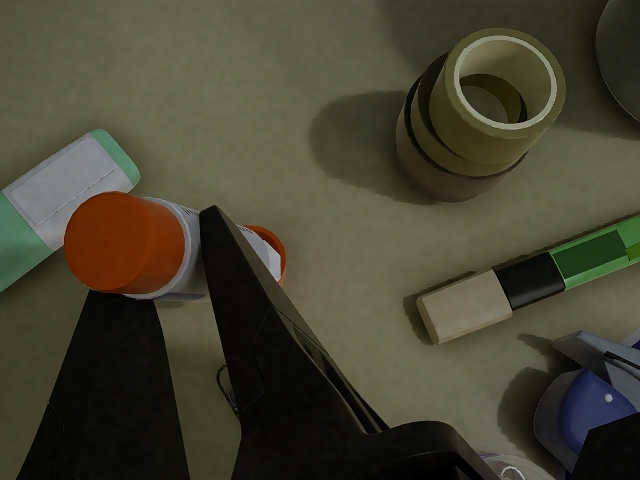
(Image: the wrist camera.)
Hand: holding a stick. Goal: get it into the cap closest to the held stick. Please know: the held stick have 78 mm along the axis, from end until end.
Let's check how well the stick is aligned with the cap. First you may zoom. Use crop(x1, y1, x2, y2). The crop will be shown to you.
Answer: crop(120, 150, 350, 380)
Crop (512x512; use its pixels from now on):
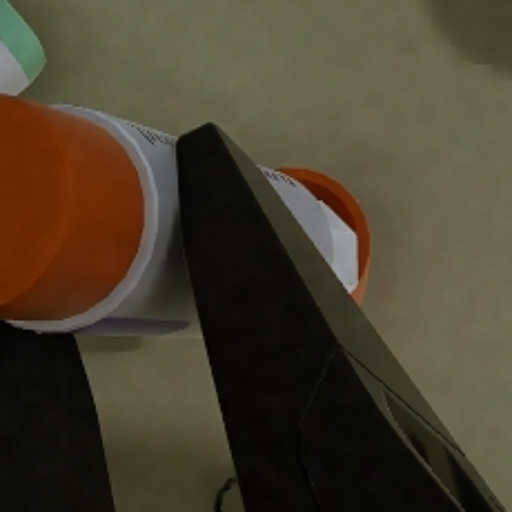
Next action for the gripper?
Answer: Swing the stick's upper end 18 degrees right and 10 degrees up in the image, pivoting on its bottom. Shift the stick 1.5 mm left and 4.1 mm up in the image. Then guide it straight in.
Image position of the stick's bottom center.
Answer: [299, 262]
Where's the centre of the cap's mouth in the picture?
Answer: [290, 243]
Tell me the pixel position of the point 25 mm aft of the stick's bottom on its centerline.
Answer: [225, 249]
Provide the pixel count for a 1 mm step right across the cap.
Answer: 7.5
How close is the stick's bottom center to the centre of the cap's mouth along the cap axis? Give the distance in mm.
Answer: Hard to tell from nearly end-on: about 0 to 17 mm. A look from the side would help.
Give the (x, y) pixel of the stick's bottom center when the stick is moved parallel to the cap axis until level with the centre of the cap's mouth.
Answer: [300, 273]
